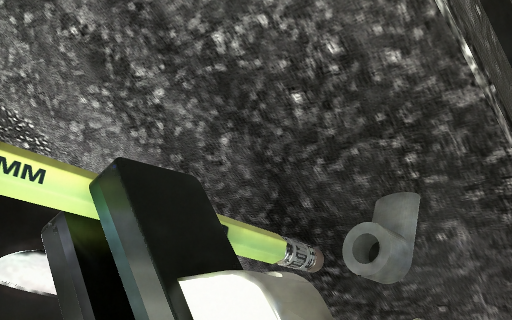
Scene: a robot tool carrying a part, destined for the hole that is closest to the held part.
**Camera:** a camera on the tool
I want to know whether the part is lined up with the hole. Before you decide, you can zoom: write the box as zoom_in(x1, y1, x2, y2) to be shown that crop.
zoom_in(190, 110, 400, 320)
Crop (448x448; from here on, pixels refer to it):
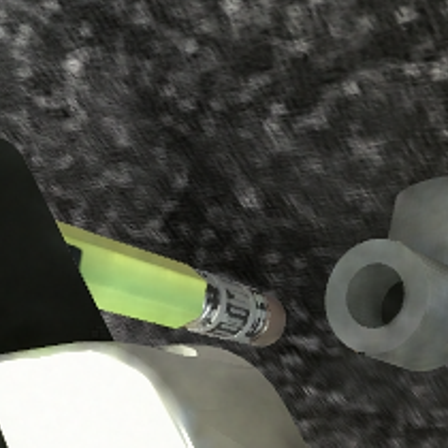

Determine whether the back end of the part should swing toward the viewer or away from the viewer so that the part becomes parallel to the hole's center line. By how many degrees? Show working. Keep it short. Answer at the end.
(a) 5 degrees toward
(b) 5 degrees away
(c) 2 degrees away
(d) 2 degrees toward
Leading end at (265, 320)
30 mm back along its center line: (126, 279)
If it were straight, that would be at (112, 269)
The difference has a component of 16.8 px toward the viewer
At about 6.34 px/mm, that's 16.8 / 6.34 = 2.6 mm
Its back end leans asin(2.6 / 30) = 5° that way, so its leading end points away from the viewer
Final answer: b
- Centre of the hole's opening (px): (374, 295)
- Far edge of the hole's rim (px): (348, 286)
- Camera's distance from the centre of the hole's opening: 16.9 cm
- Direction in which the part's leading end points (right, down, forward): [0.60, 0.30, 0.74]
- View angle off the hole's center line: 32 degrees
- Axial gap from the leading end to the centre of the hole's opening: 23.9 mm
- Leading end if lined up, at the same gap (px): (283, 257)
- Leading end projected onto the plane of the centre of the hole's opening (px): (359, 352)
